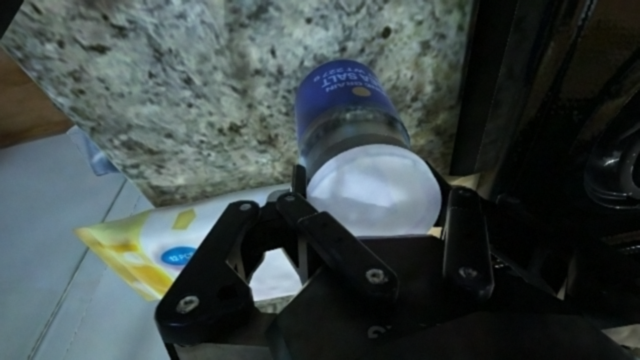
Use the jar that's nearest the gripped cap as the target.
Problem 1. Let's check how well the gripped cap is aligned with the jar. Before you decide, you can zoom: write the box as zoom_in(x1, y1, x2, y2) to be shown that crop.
zoom_in(270, 90, 490, 310)
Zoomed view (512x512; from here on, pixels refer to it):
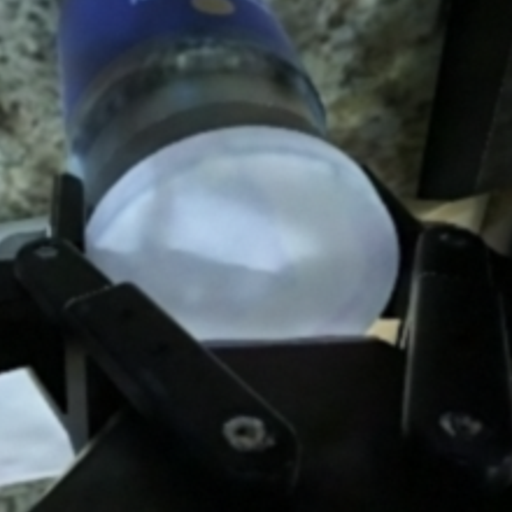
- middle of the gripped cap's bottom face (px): (229, 260)
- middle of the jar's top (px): (211, 205)
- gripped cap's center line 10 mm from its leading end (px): (238, 290)
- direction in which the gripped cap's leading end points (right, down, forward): [-0.05, -0.56, 0.82]
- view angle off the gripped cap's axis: 40.7 degrees
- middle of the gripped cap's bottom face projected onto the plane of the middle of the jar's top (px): (214, 213)
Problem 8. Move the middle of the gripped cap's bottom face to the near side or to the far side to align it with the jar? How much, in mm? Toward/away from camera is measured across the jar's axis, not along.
near side, 2.9 mm
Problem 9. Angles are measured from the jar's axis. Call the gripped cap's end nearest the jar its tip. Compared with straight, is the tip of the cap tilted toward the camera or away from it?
The tip is tilted 10.1° away from the camera.
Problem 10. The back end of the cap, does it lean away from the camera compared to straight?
No
